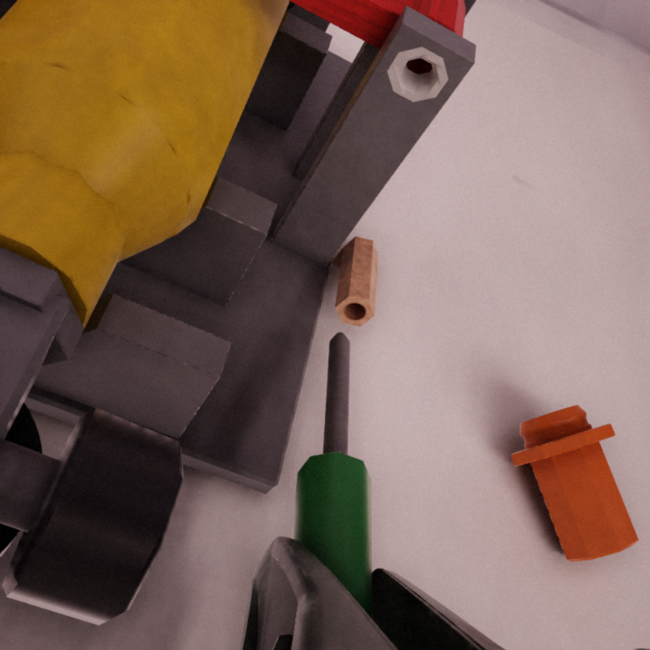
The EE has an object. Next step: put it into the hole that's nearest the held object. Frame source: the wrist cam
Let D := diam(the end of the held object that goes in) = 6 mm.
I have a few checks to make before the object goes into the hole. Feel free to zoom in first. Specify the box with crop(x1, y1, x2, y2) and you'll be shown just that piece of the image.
crop(250, 240, 420, 410)
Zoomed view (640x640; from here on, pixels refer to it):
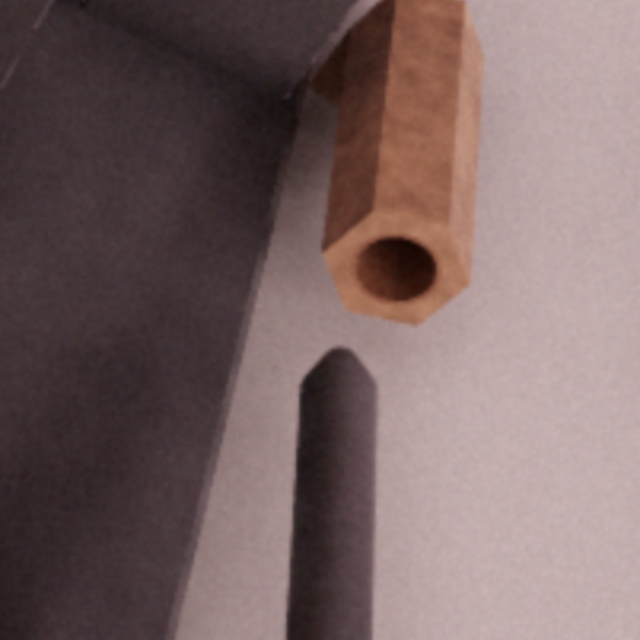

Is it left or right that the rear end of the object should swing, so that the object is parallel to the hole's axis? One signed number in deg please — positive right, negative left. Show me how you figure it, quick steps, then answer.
Leading end at (340, 357)
20 mm back along its center line: (333, 541)
If it were straight, that would be at (319, 538)
The difference has a component of 13.4 px right
At about 14.02 px/mm, that's 13.4 / 14.02 = 1.0 mm
Its rear end leans asin(1.0 / 20) = 3° that way, so its leading end points left
=> -3

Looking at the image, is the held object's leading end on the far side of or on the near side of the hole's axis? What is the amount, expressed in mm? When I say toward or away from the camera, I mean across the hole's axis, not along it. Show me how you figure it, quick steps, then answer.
Leading end at (340, 357), hole at (396, 269)
Gap along the axis ≈ 13.8 mm
Pushed straight in, it lands at (353, 247)
Its miss has a component of 17.1 px to the near side
Scale that way ≈ 9.71 px/mm
Offset = 17.1 / 9.71 = 1.8 mm
=> near side, 1.8 mm

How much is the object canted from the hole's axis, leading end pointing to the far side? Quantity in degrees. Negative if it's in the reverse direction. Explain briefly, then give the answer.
Leading end at (340, 357)
20 mm back along its center line: (333, 541)
If it were straight, that would be at (319, 538)
The difference has a component of 2.2 px to the far side
At about 10.11 px/mm, that's 2.2 / 10.11 = 0.2 mm
Its rear end leans asin(0.2 / 20) = 1° that way, so its leading end points to the near side
=> -1

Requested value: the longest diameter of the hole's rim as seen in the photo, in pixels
81 px

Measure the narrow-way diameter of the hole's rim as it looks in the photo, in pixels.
63 px

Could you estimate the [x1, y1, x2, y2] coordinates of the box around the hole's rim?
[356, 237, 436, 301]

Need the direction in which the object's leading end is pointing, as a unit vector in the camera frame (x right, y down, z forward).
[0.04, -0.64, 0.76]

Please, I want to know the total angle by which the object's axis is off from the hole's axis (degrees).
3°
